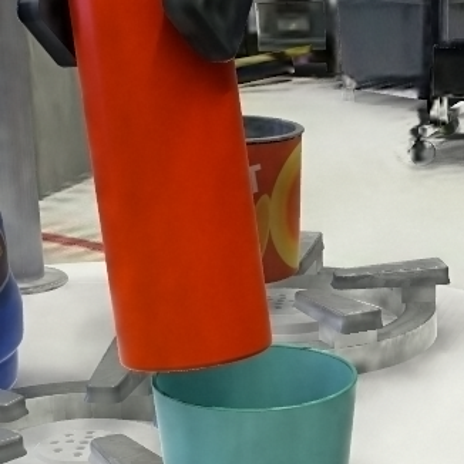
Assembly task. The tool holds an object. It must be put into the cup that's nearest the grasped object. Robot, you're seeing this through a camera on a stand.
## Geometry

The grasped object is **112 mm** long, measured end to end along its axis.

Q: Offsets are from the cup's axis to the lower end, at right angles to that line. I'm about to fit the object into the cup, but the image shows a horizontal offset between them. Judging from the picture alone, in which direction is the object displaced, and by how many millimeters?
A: Left, 13.2 mm.
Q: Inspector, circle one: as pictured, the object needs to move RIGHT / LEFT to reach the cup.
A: Right
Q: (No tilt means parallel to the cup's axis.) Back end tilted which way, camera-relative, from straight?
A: Away from the camera.
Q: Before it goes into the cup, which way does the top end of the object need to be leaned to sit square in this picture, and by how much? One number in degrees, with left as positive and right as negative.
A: -6°
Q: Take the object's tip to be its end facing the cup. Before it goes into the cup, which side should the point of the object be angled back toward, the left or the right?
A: It should be angled back toward the left.
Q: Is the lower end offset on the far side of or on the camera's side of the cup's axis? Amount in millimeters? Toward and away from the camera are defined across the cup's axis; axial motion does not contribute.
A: 7.9 mm to the camera's side
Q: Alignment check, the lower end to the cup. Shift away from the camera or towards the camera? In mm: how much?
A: 7.9 mm away
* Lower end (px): [197, 355]
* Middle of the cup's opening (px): [255, 374]
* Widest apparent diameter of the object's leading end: 153 px
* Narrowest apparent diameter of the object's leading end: 29 px
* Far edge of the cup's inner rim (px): [252, 344]
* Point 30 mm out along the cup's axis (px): [252, 251]
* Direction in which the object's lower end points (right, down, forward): [0.11, 0.97, 0.21]
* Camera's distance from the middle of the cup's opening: 34.4 cm
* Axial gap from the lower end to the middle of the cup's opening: 7.9 mm
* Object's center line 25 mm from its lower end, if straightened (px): [193, 248]
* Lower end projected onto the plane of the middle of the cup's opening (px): [198, 387]
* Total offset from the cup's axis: 15.4 mm
